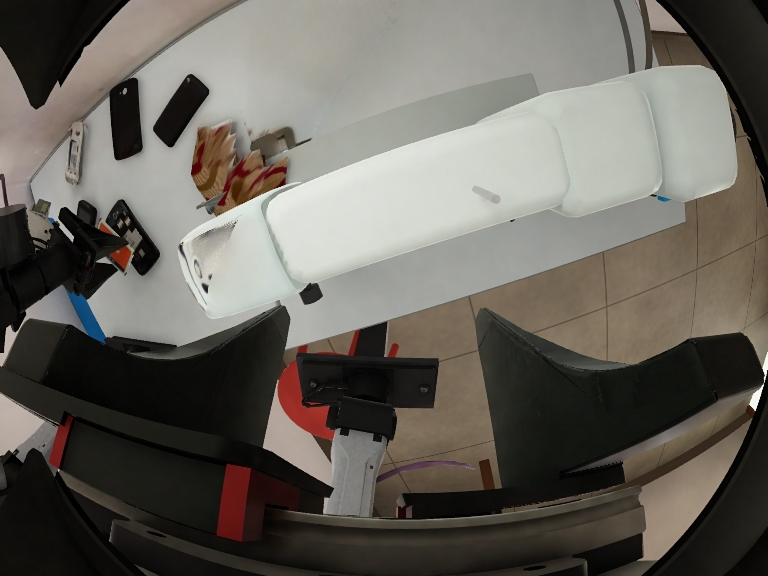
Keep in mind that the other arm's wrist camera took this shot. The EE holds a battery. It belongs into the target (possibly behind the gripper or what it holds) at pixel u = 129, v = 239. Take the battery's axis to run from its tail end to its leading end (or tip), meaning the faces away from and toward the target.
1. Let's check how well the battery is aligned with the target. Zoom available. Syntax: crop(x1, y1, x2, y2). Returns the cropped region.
crop(90, 180, 210, 300)
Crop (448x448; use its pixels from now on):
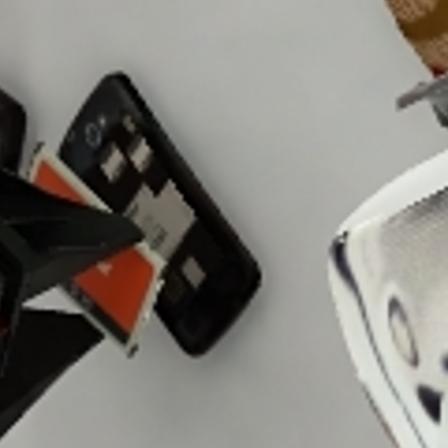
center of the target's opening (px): (146, 220)
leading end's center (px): (86, 249)
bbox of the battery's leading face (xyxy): [11, 141, 169, 355]
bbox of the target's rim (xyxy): [74, 108, 225, 329]
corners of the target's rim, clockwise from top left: (123, 108), (225, 255), (172, 329), (74, 187)
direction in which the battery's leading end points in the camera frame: [0.00, -0.44, 0.90]
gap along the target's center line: 45 mm
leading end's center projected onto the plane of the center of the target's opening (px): (152, 220)
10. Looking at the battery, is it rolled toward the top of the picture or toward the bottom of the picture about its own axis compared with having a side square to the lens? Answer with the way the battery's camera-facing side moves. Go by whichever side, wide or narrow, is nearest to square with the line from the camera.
up
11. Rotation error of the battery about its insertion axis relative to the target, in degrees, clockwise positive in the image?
-11
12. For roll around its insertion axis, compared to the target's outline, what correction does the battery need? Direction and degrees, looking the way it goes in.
Clockwise 11°
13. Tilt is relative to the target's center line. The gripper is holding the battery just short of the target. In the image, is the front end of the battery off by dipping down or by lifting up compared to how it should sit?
up
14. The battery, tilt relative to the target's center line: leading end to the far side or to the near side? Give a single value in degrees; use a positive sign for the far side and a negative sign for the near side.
2
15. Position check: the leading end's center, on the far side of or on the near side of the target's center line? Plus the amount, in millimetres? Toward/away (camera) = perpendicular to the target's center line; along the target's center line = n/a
Unclear from this view: probably between 6 mm to the near side and 5 mm to the far side. I'd look again from closer, or from another side.
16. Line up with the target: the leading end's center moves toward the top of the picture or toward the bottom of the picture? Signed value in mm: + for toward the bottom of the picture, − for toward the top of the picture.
-1
